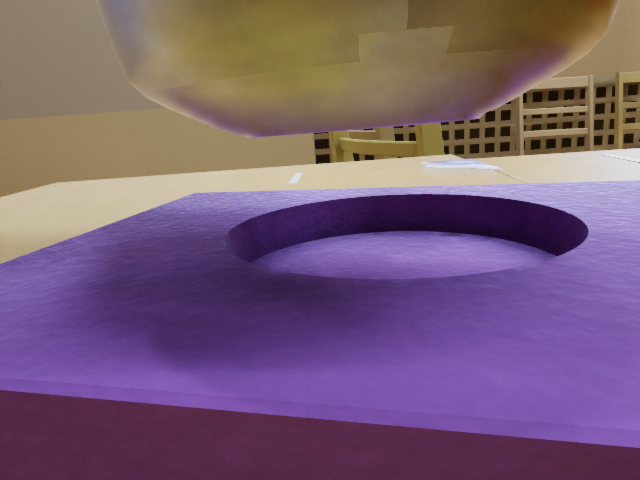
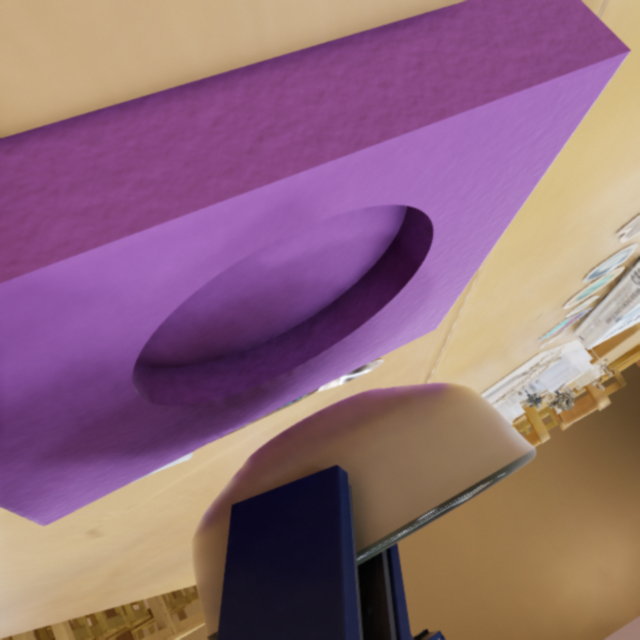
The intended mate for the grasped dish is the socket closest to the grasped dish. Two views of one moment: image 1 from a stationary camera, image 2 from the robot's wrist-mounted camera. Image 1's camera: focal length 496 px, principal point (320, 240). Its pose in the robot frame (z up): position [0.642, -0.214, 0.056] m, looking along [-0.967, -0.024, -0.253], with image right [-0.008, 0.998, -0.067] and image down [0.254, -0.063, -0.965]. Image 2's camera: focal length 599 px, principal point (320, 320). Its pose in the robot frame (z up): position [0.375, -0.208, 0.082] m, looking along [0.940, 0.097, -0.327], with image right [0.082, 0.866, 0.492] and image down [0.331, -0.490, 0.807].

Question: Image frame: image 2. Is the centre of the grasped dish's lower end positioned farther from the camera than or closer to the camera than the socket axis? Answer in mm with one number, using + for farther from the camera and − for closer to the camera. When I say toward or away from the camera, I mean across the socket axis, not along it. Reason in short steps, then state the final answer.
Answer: Image 2: leading end at (316, 430), socket at (292, 317)
Image 1: leading end at (360, 128), socket at (395, 223)
Let g be the gap along the axis, d the offset away from image 2's camera, and s the offset to the right in image 2
s ≈ -9.7 mm
In image 2 it looks 30.5 mm out along the axis: 0.94 g + 0.35 d + 0.01 s = 30.5
In image 1 it looks 19.2 mm out along the axis: 0.97 g - 0.23 d + 0.04 s = 19.2
Solving: g = 25.0 mm, d = 20.3 mm
Final answer: 20.3

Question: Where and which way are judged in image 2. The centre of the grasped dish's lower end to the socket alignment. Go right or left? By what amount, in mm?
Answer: right, 9.7 mm

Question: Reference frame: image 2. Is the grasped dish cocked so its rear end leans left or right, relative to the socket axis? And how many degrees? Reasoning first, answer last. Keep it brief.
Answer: Leading end at (316, 430)
30 mm back along its center line: (370, 531)
If it were straight, that would be at (372, 530)
The difference has a component of 2.9 px left
At about 3.84 px/mm, that's 2.9 / 3.84 = 0.8 mm
Its rear end leans asin(0.8 / 30) = 2° that way, so its leading end points right
Final answer: left, 2°
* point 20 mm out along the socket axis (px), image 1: (393, 142)
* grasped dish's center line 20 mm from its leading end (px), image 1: (353, 19)
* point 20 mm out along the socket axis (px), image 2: (331, 381)
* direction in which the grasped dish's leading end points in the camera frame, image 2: [-0.47, -0.82, 0.33]
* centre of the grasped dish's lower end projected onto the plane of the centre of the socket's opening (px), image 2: (274, 356)
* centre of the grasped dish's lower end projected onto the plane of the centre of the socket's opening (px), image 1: (366, 248)

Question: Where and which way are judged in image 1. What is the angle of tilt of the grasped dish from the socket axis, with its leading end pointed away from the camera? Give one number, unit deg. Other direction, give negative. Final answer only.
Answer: 0
